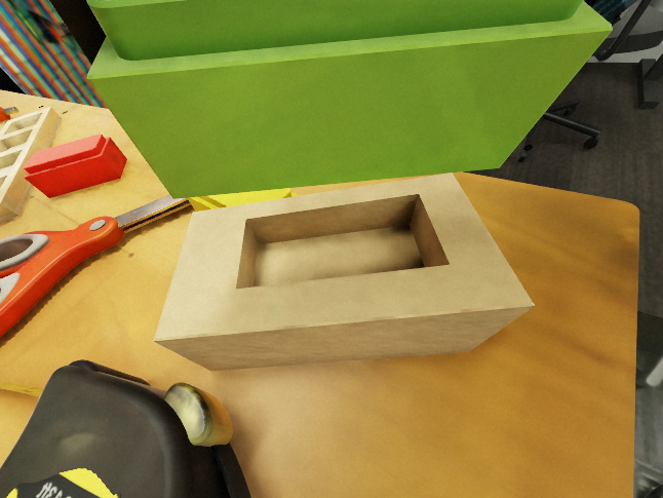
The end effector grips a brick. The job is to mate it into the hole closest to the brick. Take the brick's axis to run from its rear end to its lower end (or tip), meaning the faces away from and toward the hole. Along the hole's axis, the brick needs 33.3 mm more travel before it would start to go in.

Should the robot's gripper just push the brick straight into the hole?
No. Tilt the brick's rear end 6 degrees left and 8 degrees to the far side, pivoting on its lower end. Then guide it straight in.
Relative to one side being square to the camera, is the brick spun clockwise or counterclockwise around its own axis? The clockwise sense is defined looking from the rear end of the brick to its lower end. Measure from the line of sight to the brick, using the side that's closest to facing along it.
counterclockwise
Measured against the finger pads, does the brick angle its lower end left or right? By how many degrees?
3 degrees right
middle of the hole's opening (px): (332, 238)
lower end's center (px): (326, 131)
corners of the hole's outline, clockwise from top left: (245, 219), (418, 193), (451, 264), (236, 289)
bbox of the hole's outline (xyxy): [236, 193, 451, 289]
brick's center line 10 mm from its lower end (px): (329, 74)
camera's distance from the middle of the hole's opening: 8.4 cm
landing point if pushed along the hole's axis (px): (332, 239)
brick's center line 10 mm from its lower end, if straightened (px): (323, 71)
